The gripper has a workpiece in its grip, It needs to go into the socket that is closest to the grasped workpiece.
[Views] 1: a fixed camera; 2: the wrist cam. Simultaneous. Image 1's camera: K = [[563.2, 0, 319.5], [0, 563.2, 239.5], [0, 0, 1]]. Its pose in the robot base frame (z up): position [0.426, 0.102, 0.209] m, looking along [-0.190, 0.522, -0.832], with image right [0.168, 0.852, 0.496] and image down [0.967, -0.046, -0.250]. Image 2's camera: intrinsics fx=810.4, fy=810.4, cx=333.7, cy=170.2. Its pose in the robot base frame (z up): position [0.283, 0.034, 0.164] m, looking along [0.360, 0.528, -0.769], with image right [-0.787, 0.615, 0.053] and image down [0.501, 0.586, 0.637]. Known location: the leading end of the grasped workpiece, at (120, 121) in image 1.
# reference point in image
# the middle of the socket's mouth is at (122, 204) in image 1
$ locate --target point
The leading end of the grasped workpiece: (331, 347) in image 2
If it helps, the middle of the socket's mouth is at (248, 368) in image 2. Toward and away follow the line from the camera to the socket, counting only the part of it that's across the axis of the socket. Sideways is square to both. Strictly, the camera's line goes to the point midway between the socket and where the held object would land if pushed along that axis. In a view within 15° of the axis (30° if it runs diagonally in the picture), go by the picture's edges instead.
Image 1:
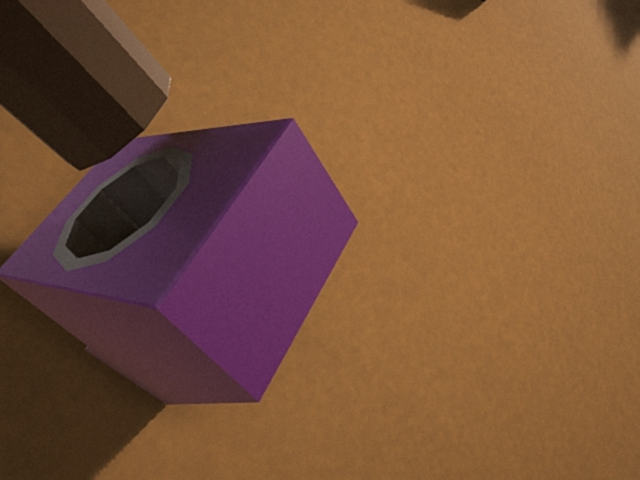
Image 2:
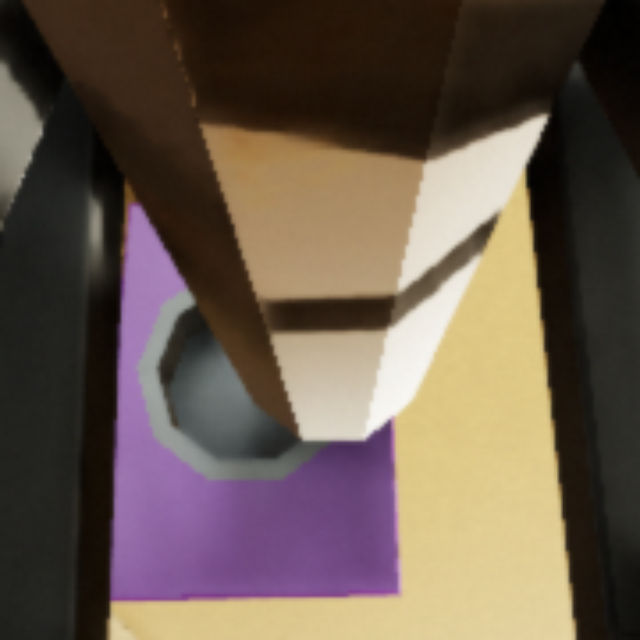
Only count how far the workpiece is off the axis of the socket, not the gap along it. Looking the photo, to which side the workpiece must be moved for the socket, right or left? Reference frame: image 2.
Left

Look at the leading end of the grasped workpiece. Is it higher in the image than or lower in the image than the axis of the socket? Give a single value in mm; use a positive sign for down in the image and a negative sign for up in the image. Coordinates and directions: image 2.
-1.2

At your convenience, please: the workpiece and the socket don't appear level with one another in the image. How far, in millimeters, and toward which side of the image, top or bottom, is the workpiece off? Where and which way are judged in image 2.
Toward the top, 1.2 mm

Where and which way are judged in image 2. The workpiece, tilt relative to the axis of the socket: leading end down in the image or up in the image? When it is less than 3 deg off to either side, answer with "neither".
neither

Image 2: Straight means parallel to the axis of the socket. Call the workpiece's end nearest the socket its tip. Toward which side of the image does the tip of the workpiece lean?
Right
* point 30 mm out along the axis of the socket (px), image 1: (37, 116)
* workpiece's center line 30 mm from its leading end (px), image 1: (27, 28)
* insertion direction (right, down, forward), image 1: [0.46, 0.65, 0.60]
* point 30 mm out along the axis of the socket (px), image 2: (245, 334)
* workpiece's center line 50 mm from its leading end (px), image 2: (329, 265)
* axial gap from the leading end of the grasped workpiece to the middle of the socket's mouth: 14.9 mm
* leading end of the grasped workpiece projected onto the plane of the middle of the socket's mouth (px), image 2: (326, 363)
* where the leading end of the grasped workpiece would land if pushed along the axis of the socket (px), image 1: (155, 162)
